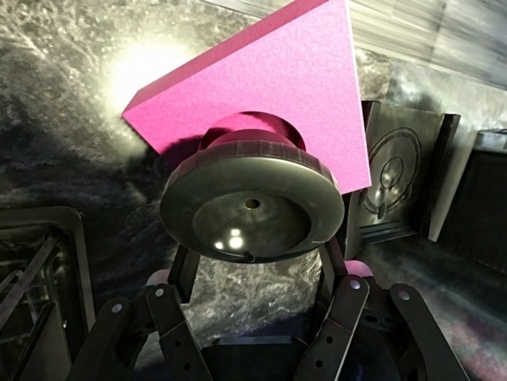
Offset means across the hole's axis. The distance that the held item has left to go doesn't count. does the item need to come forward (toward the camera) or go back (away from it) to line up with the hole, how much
back, 3 mm
